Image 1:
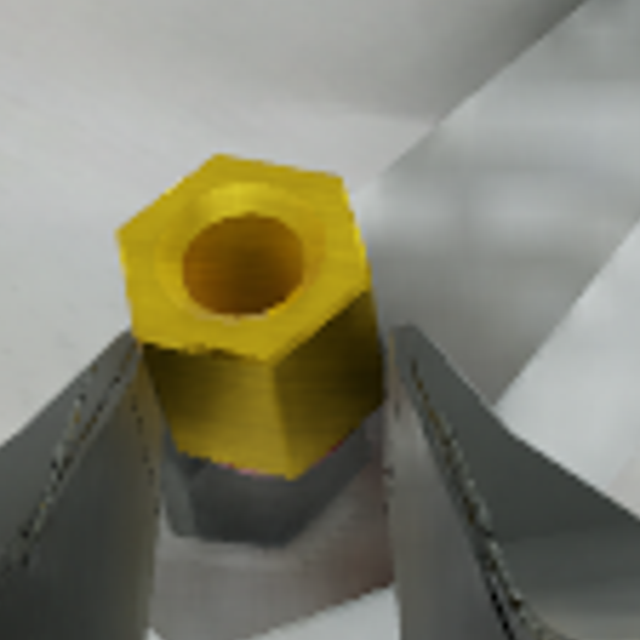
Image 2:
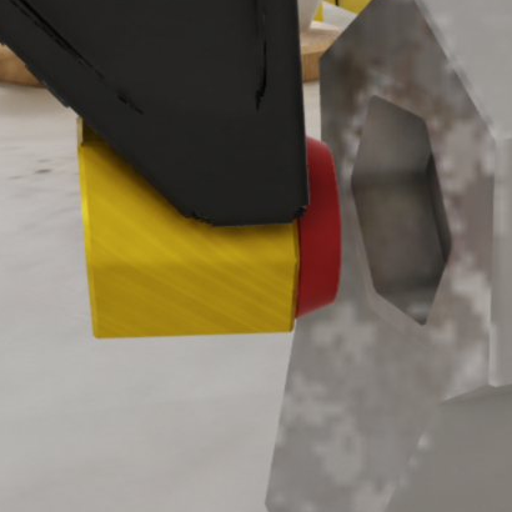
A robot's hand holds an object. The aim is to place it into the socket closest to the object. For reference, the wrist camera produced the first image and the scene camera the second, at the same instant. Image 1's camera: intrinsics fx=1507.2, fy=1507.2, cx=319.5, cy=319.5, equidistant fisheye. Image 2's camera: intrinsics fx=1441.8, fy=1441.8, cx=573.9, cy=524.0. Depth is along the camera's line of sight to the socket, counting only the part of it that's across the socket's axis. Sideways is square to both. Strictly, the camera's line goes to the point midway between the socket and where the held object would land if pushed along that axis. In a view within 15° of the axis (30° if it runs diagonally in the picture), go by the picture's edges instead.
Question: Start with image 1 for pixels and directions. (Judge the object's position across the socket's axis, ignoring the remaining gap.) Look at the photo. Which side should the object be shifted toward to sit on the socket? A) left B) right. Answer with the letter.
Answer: A

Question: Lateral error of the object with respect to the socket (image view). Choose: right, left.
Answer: Right

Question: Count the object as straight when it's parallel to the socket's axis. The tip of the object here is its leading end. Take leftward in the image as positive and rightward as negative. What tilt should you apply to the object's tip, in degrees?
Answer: -9°

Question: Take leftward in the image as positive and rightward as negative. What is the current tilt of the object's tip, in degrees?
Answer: 9°

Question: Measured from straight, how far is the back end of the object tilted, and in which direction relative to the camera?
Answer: 11°, toward the camera
